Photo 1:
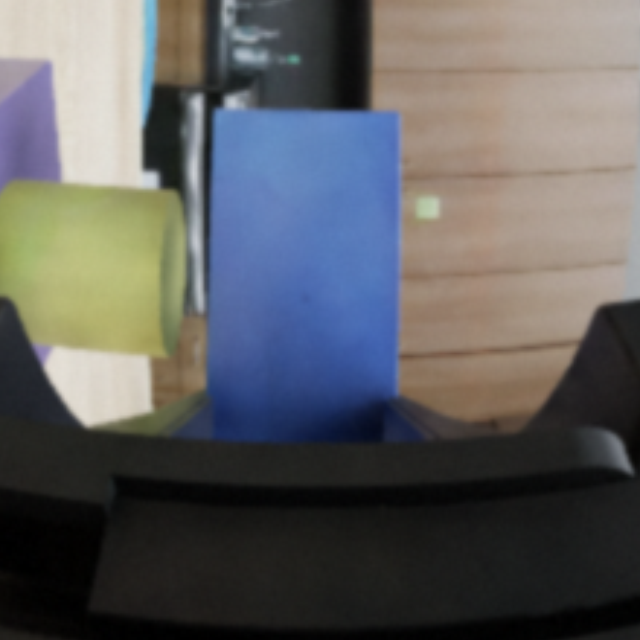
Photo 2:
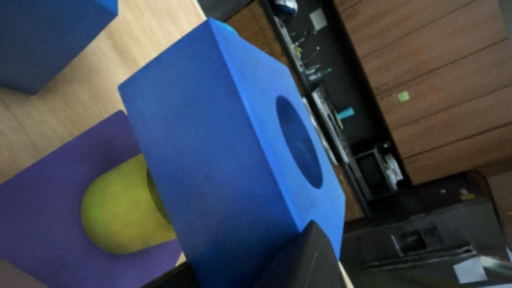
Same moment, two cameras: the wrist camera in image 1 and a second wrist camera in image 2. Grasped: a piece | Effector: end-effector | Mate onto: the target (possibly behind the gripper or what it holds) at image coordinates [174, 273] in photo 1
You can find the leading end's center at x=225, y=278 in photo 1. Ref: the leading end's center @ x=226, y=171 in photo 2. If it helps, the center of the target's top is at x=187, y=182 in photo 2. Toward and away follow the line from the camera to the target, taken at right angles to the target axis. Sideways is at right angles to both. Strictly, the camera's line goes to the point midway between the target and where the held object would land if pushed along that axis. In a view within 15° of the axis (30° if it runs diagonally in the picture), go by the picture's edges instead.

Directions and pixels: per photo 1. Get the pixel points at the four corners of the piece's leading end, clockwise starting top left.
x=211, y=105, x=241, y=133, x=236, y=387, x=204, y=484
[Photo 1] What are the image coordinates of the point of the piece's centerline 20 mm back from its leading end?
x=310, y=280
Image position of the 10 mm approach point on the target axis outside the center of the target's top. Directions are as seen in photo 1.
x=219, y=275
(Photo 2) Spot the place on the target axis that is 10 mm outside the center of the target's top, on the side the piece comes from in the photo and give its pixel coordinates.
x=206, y=174
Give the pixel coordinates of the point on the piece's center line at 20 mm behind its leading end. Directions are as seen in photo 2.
x=264, y=155
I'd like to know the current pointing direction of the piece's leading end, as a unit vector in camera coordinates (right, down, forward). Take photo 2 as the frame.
[-0.84, 0.37, 0.40]
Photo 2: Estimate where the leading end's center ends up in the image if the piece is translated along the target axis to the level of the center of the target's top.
x=208, y=179
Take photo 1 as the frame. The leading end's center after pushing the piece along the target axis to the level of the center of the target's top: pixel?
x=183, y=276
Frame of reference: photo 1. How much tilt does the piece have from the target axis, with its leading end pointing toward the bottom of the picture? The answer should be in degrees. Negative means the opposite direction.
-1
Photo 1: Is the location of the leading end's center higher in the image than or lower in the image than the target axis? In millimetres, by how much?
lower, 0.6 mm
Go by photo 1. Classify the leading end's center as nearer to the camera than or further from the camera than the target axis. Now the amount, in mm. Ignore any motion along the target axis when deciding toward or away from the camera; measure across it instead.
further, 13.7 mm
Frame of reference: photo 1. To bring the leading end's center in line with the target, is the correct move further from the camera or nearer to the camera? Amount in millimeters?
nearer, 13.7 mm
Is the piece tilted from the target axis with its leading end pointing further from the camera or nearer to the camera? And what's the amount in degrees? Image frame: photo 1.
0°
